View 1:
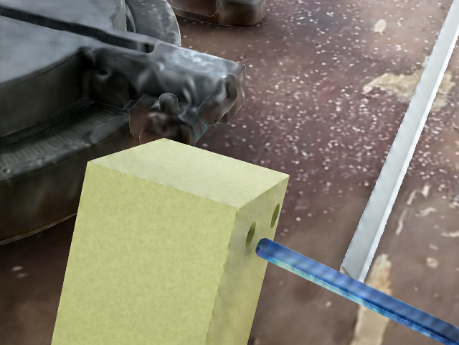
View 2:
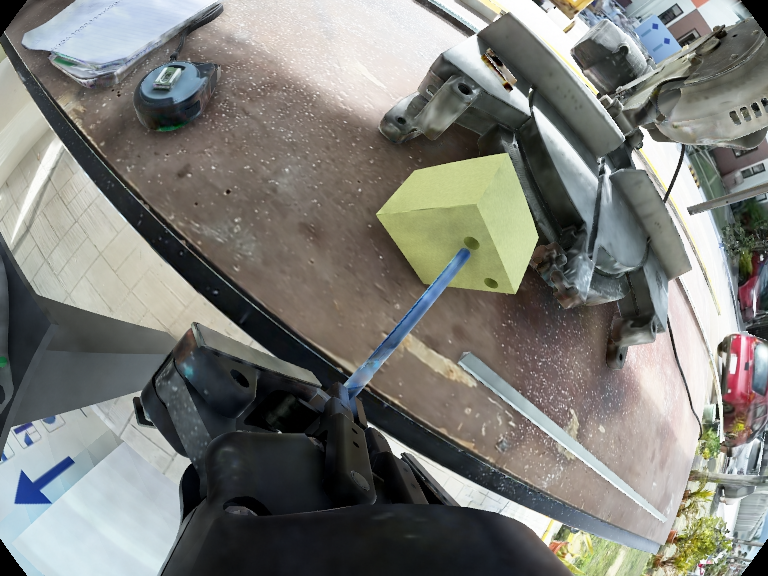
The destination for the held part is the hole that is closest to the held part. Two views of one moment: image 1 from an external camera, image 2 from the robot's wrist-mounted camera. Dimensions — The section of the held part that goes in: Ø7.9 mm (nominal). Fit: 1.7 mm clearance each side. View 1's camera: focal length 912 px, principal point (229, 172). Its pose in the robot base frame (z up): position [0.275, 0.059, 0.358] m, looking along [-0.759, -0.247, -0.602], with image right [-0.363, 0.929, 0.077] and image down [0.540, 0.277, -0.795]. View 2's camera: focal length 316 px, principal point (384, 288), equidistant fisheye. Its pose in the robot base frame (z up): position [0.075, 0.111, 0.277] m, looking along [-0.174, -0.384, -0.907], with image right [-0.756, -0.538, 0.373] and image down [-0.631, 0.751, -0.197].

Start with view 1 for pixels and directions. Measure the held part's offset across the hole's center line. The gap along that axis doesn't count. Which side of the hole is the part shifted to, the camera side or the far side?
The far side, 5 mm.
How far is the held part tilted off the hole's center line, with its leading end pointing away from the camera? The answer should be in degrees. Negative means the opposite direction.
1.0
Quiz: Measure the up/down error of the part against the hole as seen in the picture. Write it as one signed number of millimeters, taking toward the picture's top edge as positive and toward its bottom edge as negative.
-3 mm
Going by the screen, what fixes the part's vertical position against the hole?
Bring it higher
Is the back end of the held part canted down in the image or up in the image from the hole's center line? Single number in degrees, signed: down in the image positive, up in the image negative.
7.4
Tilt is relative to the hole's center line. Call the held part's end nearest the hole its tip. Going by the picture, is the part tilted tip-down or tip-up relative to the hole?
tip-up
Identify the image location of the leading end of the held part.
(258, 245)
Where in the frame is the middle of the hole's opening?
(250, 234)
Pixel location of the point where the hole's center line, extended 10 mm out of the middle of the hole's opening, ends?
(275, 242)
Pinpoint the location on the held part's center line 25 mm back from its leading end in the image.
(316, 272)
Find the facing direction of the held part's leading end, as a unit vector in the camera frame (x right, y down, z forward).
[-0.88, -0.39, 0.27]
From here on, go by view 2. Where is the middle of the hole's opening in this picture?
(471, 243)
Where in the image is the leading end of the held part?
(466, 251)
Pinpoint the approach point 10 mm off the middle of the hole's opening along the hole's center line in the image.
(465, 254)
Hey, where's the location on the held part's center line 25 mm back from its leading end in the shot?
(445, 278)
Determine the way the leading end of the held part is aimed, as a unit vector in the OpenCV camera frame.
[0.64, -0.70, 0.32]
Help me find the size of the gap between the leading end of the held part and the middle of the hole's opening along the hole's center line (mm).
3
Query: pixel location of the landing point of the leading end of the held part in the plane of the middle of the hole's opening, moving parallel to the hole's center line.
(468, 248)
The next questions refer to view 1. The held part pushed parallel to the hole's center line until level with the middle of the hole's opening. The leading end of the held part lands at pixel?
(251, 243)
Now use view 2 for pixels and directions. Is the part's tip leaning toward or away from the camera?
It's leaning toward the camera.
